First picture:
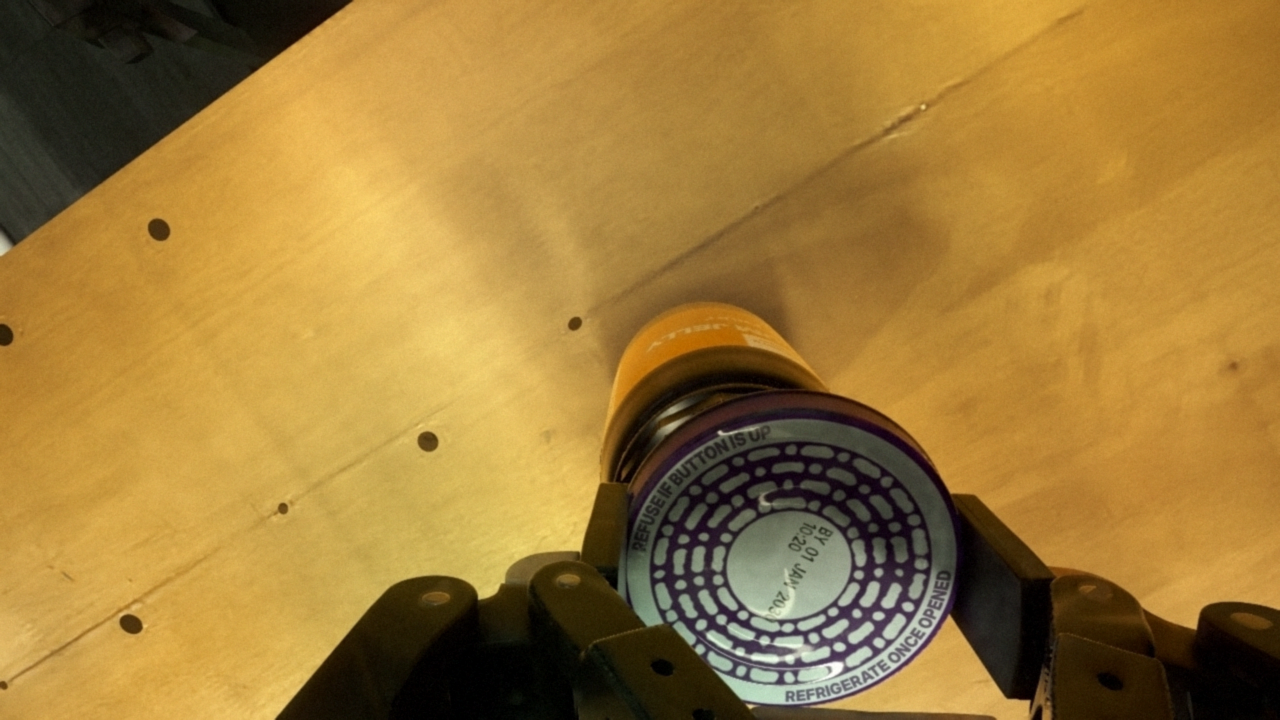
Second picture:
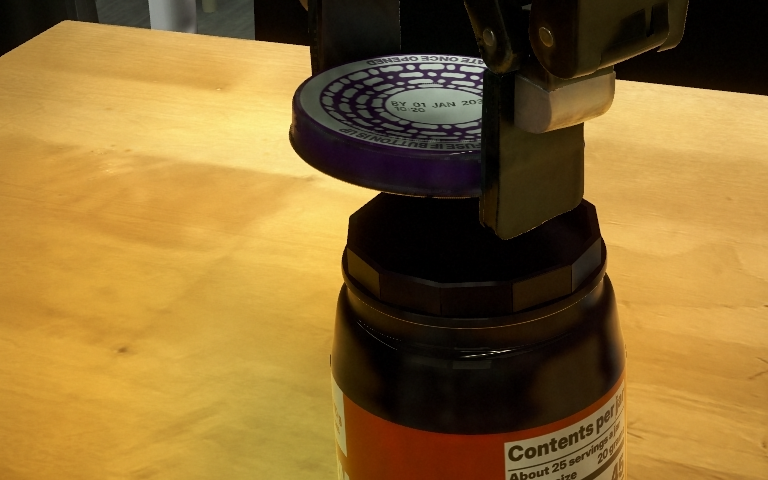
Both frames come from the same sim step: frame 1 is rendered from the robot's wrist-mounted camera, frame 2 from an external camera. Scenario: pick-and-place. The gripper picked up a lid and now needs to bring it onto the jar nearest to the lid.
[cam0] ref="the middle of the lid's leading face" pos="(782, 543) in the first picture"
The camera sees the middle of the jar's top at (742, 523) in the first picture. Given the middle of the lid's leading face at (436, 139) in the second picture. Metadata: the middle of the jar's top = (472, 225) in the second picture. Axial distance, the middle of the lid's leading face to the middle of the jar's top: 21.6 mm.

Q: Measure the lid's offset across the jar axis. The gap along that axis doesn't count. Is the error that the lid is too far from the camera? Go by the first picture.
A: No
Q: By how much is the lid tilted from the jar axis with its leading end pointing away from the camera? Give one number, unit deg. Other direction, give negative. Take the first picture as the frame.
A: -5
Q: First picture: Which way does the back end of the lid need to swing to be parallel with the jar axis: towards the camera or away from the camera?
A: towards
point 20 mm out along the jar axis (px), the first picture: (754, 564)
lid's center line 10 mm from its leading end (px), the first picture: (790, 571)
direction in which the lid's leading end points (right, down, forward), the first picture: [0.03, -0.30, 0.95]
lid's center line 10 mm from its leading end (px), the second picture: (438, 98)
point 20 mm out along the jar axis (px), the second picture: (469, 146)
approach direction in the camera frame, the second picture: [0.06, 0.89, 0.46]
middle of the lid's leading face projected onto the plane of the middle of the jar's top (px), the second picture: (440, 224)
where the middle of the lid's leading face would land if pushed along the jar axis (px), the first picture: (766, 501)
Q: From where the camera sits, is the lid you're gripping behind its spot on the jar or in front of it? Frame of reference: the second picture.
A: Behind
